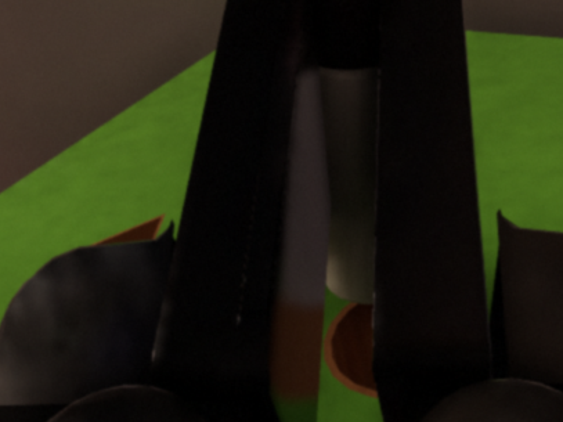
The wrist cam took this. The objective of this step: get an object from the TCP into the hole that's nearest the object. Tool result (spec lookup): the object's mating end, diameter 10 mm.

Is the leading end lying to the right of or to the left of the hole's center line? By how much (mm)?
2.0 mm left
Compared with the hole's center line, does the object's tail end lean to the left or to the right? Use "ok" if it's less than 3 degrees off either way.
right
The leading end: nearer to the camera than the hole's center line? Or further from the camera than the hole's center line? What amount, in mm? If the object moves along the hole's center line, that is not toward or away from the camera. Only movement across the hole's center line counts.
1.8 mm further
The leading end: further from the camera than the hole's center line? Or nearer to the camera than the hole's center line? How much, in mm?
1.8 mm further
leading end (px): [371, 275]
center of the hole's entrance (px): [404, 334]
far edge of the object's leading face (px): [366, 247]
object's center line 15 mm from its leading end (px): [364, 145]
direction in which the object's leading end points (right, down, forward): [0.05, 0.93, 0.36]
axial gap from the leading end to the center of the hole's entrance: 6.8 mm
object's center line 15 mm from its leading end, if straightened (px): [344, 149]
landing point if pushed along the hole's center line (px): [382, 327]
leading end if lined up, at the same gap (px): [393, 282]
